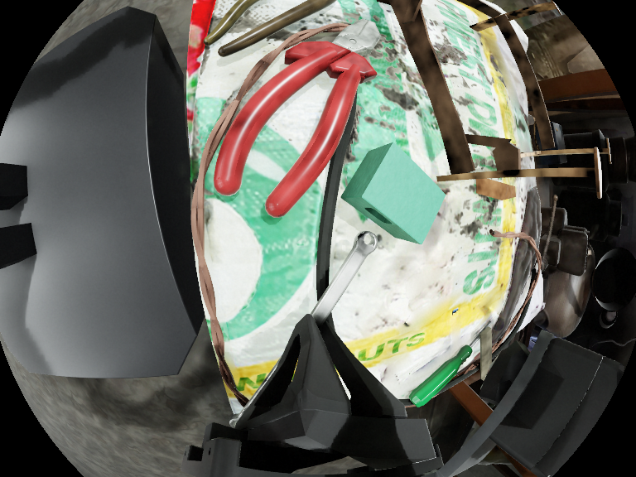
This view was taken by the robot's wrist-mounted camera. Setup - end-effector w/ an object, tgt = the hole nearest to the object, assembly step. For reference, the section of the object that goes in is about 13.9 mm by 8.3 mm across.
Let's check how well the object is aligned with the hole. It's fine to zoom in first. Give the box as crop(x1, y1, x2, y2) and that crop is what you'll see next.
crop(300, 180, 420, 300)
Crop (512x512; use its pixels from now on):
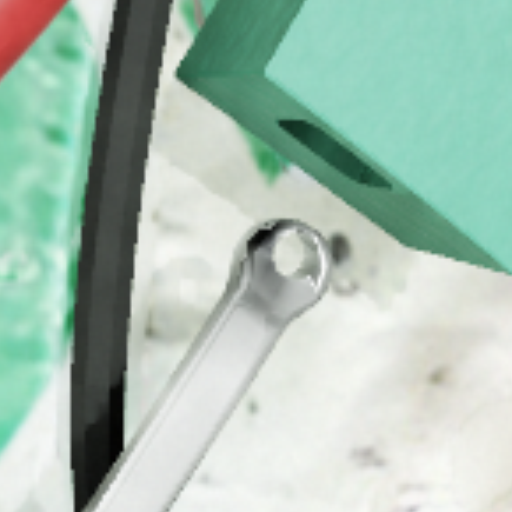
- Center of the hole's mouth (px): [333, 153]
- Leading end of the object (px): [307, 225]
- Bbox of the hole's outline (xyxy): [267, 117, 401, 191]
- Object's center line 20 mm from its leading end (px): [234, 343]
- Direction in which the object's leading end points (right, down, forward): [0.53, -0.85, -0.02]
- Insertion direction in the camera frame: [0.52, -0.86, 0.02]
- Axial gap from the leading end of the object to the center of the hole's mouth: 13 mm
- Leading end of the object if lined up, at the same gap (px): [292, 225]
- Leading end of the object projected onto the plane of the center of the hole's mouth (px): [349, 150]
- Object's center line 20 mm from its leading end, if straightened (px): [236, 344]
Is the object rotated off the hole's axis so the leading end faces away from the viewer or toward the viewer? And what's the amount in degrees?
2 deg toward
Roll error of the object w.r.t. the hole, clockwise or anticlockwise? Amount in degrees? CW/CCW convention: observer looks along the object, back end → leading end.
15 deg anticlockwise
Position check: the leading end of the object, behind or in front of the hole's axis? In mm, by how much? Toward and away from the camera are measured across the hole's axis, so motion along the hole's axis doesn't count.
Hard to tell from this view: probably between 15 mm in front and 5 mm in front. I'd look again from closer, or from another side.
